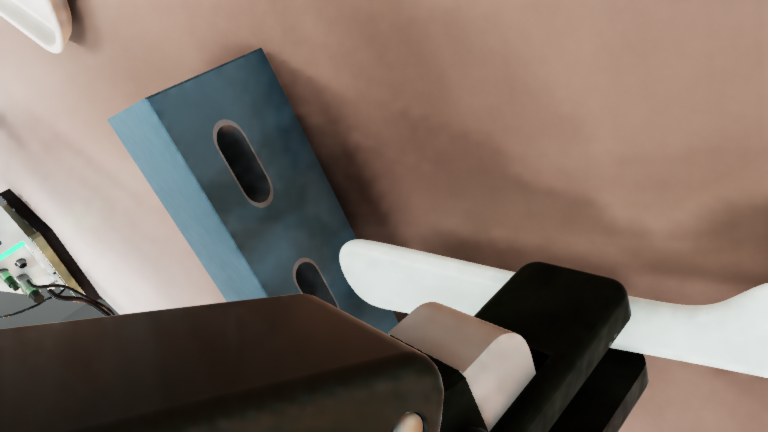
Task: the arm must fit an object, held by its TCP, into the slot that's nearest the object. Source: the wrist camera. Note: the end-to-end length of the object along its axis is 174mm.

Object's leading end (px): (346, 269)
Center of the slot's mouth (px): (317, 294)
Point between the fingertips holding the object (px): (587, 314)
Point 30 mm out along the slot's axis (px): (375, 308)
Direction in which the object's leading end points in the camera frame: [-0.71, -0.05, 0.70]
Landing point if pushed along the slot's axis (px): (314, 264)
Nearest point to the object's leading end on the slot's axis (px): (349, 302)
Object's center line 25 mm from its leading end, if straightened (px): (402, 278)
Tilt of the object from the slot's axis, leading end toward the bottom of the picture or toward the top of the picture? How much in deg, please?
1° up
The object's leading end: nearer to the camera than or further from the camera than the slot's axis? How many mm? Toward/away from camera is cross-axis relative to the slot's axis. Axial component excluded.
4.0 mm nearer
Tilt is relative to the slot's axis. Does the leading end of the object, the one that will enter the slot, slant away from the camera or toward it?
toward
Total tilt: 4°
